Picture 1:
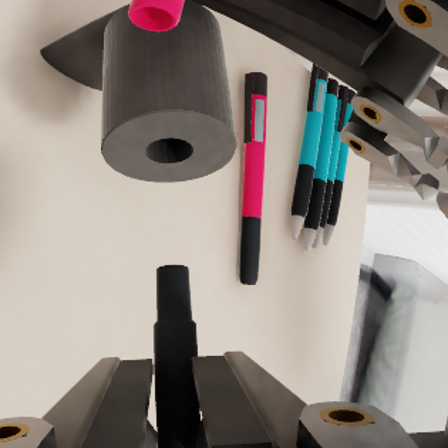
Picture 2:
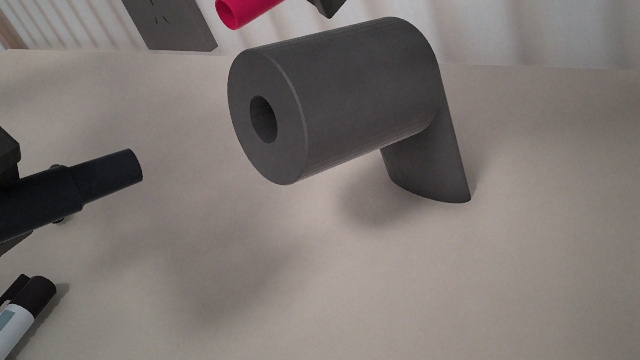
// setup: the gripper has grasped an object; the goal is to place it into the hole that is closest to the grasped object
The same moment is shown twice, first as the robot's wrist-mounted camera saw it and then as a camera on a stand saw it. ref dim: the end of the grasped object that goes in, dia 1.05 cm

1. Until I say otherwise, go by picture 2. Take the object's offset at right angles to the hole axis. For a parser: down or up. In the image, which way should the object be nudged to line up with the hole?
up

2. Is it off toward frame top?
No

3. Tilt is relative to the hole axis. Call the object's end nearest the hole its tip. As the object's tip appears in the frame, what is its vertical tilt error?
Tip tilted up
